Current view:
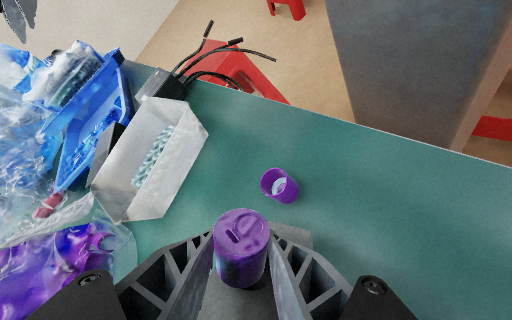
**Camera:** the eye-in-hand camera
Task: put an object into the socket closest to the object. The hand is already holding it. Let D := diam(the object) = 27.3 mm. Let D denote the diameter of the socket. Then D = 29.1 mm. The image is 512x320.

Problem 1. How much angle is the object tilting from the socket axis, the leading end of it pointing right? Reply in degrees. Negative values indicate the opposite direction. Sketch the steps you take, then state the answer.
Leading end at (240, 262)
30 mm back along its center line: (241, 229)
If it were straight, that would be at (230, 221)
The difference has a component of 9.1 px right
At about 2.04 px/mm, that's 9.1 / 2.04 = 4.5 mm
Its tail end leans asin(4.5 / 30) = 9° that way, so its leading end points left
Answer: -9
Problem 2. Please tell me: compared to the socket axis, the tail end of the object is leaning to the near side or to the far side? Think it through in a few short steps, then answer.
If it were straight, the object would be seen about 41° from end-on
It's seen about 29° from end-on
Its tail end leans 41 - 29 = 12° to the near side, so its leading end points to the far side
Answer: Near side
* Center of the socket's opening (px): (253, 265)
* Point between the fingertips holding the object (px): (241, 240)
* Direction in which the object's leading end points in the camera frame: [-0.06, 0.82, 0.57]
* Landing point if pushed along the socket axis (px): (241, 267)
